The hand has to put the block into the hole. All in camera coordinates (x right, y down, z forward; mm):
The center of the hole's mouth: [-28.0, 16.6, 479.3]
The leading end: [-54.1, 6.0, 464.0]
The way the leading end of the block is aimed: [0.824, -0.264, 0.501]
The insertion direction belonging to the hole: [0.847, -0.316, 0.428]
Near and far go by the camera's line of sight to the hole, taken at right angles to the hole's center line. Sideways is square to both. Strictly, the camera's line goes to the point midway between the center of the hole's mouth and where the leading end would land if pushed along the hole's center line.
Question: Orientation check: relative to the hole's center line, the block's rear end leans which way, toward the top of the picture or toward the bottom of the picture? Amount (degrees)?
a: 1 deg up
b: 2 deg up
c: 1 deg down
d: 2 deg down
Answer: b
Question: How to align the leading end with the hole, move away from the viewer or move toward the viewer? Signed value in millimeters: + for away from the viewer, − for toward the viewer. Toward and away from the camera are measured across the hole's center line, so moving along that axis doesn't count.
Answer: 5
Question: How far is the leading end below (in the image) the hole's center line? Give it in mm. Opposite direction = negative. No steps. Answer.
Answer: -19
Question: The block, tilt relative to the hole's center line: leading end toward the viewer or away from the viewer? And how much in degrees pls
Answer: away, 5 deg
